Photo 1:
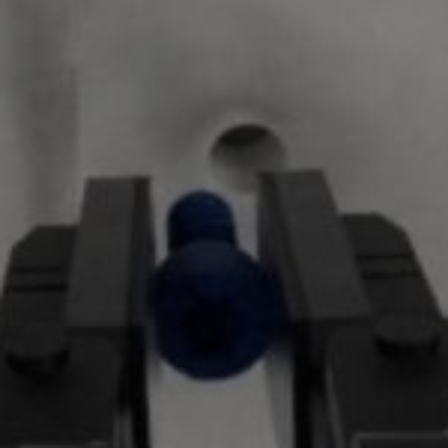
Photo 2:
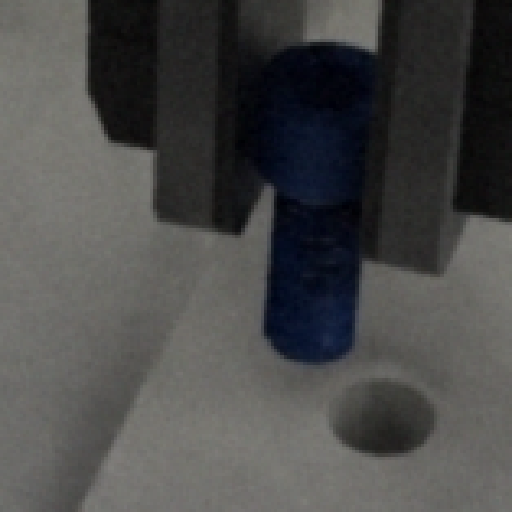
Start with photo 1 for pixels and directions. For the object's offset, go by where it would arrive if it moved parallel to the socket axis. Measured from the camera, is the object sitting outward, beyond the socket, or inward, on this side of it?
Outward

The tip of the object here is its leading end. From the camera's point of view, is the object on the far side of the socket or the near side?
The far side

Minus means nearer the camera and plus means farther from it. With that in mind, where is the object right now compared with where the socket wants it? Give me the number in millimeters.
+1.9 mm

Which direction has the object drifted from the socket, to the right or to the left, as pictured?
It has drifted to the left.

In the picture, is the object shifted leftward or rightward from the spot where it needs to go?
It's shifted leftward.

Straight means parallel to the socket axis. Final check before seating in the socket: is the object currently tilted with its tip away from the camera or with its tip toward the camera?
It is tilted with its tip 5° away from the camera.

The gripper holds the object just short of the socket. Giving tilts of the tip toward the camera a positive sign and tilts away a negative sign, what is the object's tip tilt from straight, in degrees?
-5°
